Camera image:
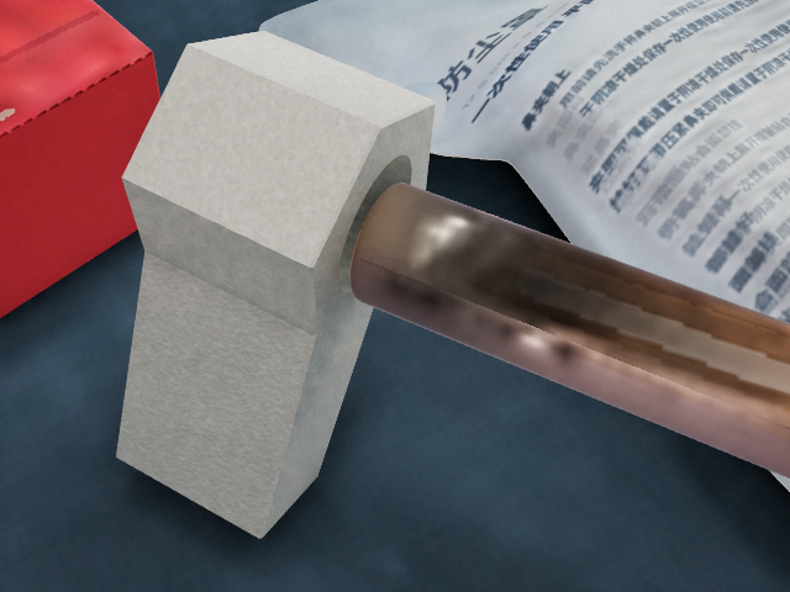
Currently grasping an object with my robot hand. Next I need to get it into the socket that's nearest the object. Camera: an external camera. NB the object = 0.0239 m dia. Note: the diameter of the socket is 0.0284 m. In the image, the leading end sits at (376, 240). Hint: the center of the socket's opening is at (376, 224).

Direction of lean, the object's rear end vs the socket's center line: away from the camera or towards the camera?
Towards

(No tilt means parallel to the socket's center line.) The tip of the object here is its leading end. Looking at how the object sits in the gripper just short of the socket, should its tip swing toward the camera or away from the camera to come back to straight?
Its tip should swing 2° toward the camera.

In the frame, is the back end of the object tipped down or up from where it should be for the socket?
up
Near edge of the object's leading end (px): (356, 231)
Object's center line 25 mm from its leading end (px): (498, 287)
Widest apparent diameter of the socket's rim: 149 px
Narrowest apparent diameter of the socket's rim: 43 px
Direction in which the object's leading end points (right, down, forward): [-0.89, -0.36, 0.28]
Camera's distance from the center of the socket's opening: 17.2 cm
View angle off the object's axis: 72 degrees
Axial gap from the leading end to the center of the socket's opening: 1.5 mm
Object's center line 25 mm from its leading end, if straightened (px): (495, 295)
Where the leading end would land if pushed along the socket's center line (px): (369, 237)
